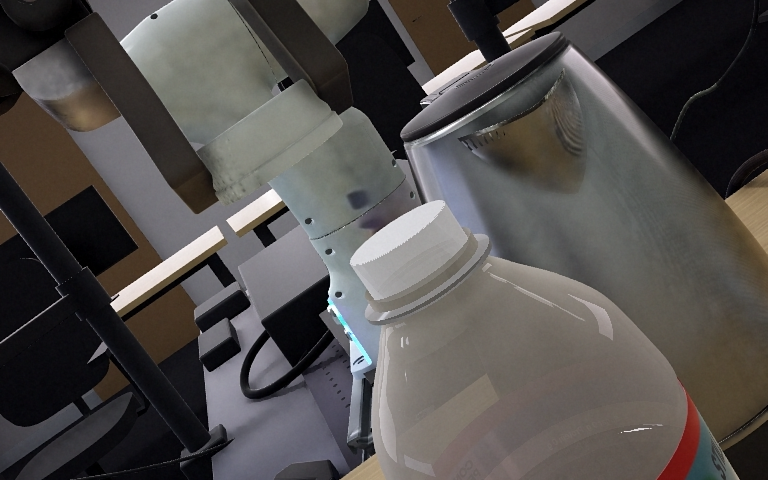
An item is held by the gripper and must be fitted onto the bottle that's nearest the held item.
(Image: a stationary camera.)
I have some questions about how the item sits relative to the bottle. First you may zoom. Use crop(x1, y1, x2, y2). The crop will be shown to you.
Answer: crop(170, 20, 540, 390)
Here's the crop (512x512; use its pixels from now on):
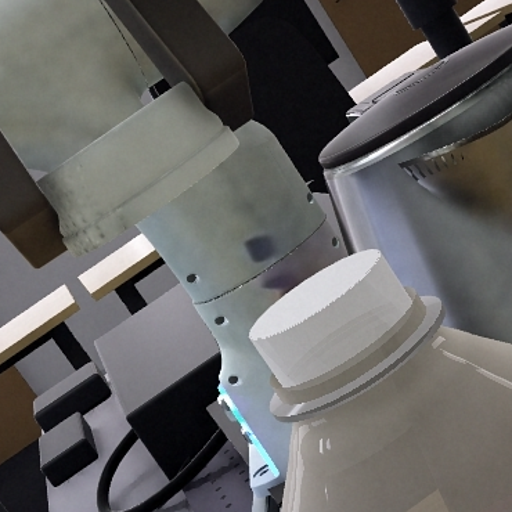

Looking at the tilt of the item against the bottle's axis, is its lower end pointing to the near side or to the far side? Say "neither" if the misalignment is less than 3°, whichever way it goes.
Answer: neither

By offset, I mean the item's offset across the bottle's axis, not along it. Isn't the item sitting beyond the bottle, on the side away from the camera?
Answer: Yes

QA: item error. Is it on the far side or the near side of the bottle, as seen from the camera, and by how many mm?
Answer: Far side, 3 mm

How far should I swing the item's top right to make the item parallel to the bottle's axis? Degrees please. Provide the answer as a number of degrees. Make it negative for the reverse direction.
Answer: +1

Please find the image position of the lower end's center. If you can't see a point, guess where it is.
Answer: (157, 200)

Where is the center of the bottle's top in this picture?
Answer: (313, 292)

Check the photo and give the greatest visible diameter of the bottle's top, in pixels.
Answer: 154 px

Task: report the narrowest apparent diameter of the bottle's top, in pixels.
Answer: 32 px

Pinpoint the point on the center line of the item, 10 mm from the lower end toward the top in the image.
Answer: (115, 140)

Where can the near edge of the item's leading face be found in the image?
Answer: (159, 209)

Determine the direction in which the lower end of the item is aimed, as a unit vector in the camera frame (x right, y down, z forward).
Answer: [0.55, 0.80, 0.22]

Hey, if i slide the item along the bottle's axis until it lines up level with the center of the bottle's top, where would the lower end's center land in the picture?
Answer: (247, 331)

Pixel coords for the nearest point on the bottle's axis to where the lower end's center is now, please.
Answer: (223, 157)
